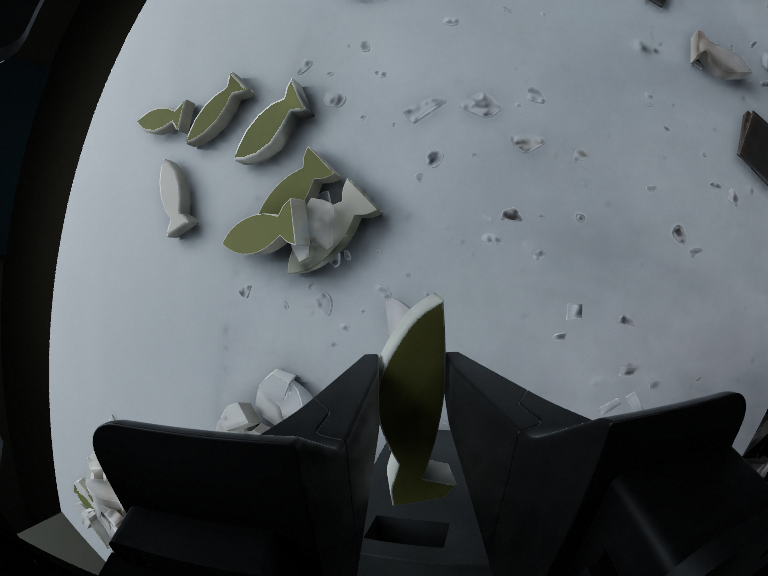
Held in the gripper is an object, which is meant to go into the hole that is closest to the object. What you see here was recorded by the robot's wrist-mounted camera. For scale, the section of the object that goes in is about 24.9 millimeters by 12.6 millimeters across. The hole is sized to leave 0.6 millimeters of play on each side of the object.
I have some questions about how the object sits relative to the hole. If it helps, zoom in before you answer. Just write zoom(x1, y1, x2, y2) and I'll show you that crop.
zoom(150, 166, 560, 576)
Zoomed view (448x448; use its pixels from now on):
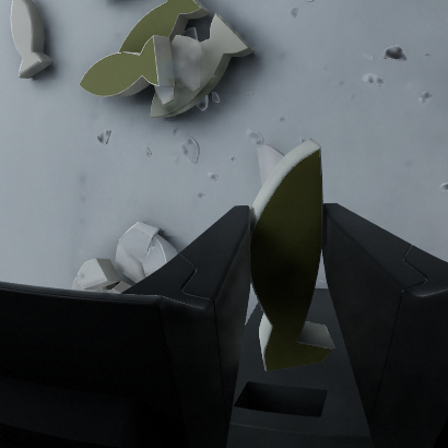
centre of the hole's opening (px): (282, 399)
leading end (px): (290, 356)
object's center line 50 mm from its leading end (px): (293, 191)
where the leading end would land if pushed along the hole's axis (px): (288, 393)
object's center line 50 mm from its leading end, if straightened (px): (295, 190)
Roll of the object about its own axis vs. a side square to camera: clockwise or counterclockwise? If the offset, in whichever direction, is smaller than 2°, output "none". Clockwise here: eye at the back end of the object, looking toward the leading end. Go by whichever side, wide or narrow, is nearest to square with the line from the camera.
counterclockwise
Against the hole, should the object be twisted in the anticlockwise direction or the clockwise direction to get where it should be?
clockwise
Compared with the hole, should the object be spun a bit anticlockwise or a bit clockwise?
clockwise
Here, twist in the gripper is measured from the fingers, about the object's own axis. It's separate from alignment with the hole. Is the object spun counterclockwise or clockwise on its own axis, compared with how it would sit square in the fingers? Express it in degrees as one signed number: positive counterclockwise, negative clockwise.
+8
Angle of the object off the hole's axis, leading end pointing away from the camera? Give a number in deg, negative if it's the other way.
+2
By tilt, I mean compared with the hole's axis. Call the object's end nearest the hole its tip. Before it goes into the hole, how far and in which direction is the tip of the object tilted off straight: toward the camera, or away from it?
2° away from the camera
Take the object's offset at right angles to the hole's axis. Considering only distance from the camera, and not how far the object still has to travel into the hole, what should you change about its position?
Move it closer to the camera
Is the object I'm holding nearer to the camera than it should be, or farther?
It's farther than it should be.
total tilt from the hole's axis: 2°
